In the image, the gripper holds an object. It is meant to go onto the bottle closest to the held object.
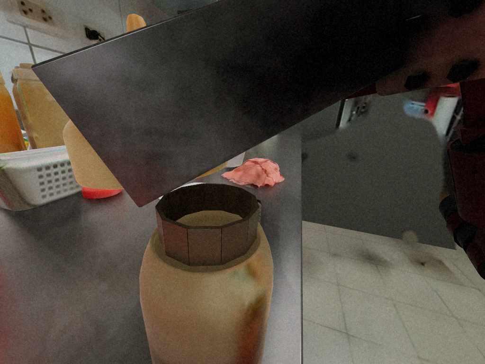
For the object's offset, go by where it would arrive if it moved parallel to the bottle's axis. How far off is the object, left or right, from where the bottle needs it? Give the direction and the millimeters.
15 mm left
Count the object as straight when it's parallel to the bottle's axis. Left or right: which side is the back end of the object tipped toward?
Left
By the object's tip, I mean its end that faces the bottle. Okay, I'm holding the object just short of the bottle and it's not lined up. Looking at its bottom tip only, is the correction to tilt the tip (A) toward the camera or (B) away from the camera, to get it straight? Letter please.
B
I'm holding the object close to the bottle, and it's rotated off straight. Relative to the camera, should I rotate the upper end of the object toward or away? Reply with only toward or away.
toward
